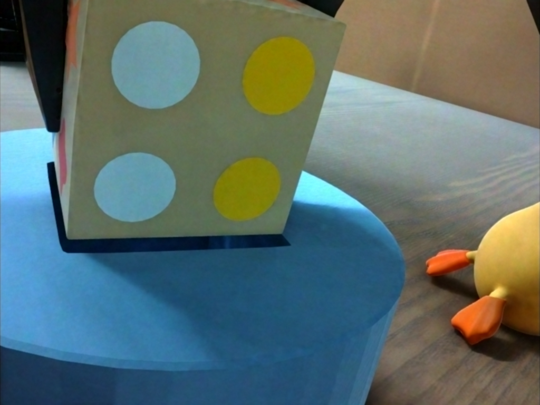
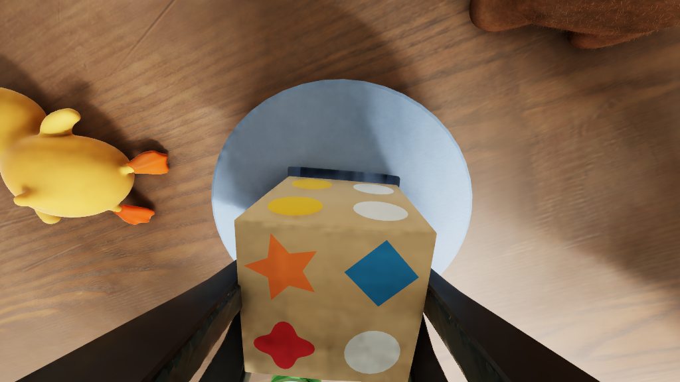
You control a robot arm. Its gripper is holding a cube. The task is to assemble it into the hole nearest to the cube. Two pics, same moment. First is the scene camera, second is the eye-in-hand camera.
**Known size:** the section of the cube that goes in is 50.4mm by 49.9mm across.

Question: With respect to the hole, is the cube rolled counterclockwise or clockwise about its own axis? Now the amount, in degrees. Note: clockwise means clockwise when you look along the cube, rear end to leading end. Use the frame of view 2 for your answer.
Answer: Counterclockwise, 1 degree

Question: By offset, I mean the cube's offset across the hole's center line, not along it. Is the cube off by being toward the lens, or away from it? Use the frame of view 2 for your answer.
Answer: Away from the lens, 3.3 mm.

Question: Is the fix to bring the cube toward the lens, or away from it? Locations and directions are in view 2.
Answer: Toward the lens, 3.3 mm.

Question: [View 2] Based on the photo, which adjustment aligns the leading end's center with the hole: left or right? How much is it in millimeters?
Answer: Right, 0.2 mm

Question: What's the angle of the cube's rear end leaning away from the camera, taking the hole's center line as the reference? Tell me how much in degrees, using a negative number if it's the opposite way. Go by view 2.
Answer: -6

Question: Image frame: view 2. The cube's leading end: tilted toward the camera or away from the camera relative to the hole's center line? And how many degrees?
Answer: Away, 6 degrees
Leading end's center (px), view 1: x=159, y=187
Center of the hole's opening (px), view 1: x=161, y=200
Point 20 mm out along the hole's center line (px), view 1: x=170, y=123
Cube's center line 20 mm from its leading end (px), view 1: x=171, y=112
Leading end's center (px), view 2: x=338, y=229
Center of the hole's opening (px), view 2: x=339, y=221
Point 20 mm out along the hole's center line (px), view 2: x=337, y=245
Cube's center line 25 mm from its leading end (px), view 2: x=335, y=259
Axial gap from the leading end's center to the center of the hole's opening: 2.3 mm
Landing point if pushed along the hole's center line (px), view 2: x=338, y=227
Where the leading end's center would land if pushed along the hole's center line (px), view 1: x=158, y=195
